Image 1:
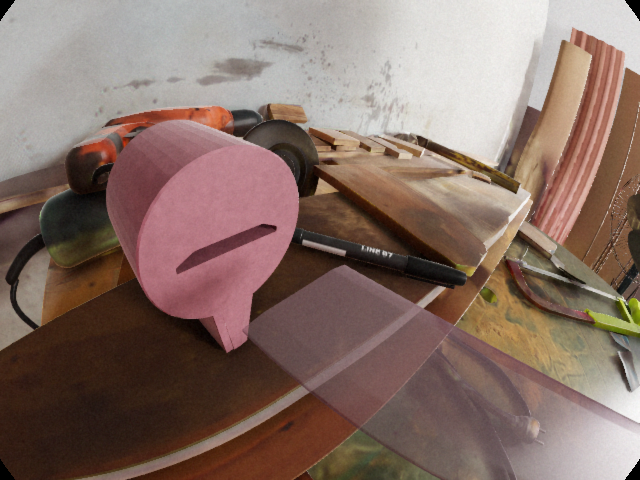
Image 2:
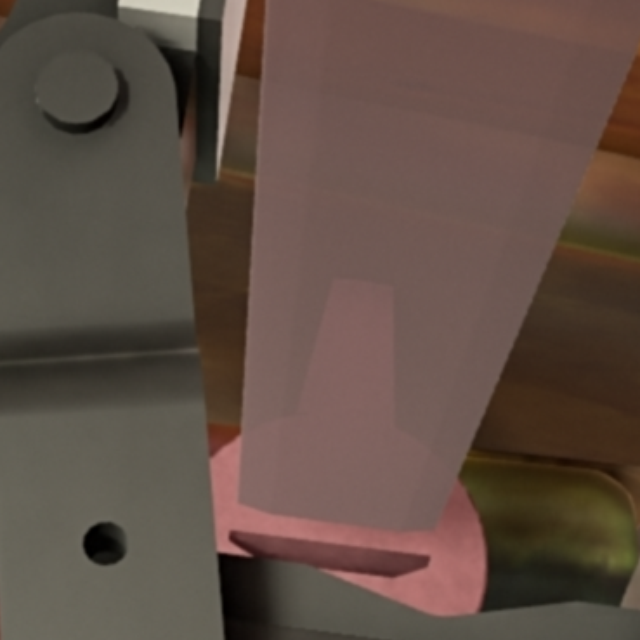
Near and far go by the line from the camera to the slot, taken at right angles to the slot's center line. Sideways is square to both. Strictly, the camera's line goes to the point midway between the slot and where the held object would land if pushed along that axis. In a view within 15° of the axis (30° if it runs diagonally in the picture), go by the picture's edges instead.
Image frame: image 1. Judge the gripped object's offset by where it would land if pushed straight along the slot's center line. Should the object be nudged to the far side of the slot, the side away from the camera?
Yes
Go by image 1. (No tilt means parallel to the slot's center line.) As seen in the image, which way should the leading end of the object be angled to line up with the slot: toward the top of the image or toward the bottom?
top
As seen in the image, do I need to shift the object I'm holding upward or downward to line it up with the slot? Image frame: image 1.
downward
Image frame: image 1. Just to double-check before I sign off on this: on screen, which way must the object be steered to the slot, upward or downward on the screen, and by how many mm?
Downward, 2.0 mm
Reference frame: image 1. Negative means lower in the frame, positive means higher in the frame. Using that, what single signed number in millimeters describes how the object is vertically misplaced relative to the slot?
+2.0 mm
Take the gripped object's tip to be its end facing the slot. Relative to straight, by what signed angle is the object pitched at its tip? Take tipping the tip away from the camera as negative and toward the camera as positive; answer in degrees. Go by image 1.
-5°
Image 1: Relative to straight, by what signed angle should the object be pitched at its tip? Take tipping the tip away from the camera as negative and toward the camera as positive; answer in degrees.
+5°
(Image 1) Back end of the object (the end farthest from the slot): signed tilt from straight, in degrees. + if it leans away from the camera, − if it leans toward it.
-5°
